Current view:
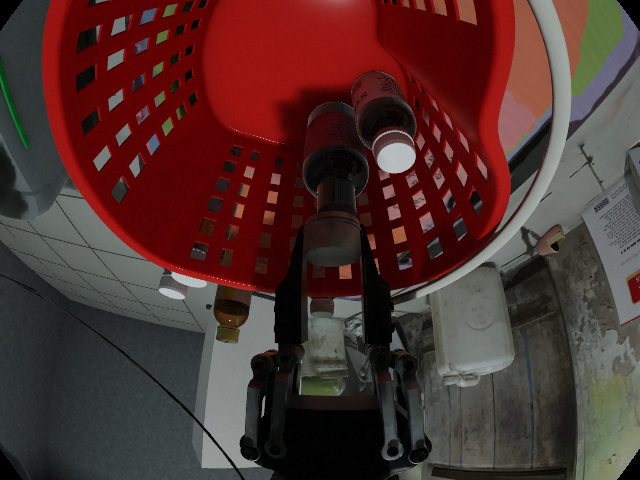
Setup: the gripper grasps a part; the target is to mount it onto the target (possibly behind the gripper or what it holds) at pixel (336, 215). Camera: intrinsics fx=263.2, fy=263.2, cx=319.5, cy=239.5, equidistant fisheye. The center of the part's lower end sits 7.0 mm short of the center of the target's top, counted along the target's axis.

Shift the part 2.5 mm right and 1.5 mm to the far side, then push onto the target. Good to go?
Not yet. Swing the part's back end 8 degrees to the near side, pivoting on its leading end. Then make that move, and push it straight on.
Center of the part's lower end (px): [332, 224]
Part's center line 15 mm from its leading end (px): [332, 250]
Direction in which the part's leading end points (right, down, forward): [0.01, -0.90, 0.43]
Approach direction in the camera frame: [0.02, -0.84, 0.55]
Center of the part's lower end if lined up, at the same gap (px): [336, 226]
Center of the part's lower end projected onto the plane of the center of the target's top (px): [332, 214]
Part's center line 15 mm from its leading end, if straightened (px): [332, 248]
